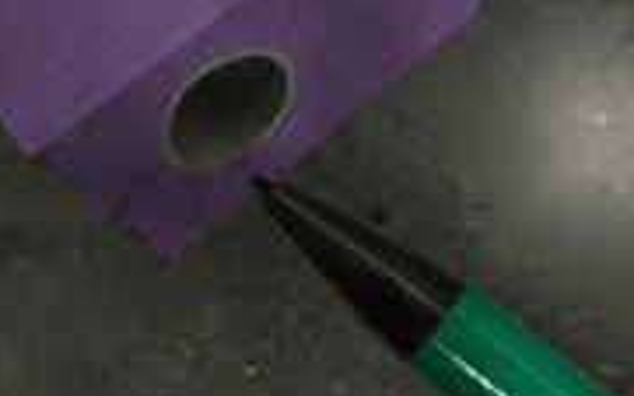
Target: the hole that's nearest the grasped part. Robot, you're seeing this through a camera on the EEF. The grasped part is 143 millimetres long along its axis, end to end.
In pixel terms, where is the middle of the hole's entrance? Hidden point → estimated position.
(230, 111)

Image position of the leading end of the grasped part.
(252, 178)

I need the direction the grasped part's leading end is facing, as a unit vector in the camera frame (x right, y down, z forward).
[-0.79, -0.61, 0.04]

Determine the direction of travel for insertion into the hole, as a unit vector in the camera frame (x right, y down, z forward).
[-0.66, -0.66, 0.36]

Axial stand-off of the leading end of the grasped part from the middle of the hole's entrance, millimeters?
8 mm

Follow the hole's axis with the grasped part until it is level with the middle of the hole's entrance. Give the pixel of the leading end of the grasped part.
(210, 130)

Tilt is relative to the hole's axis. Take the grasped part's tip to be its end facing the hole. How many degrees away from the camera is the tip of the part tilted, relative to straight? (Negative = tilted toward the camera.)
-17°

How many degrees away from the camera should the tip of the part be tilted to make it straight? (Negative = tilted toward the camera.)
17°

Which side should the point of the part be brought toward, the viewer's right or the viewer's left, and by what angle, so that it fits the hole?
The viewer's right, 10°
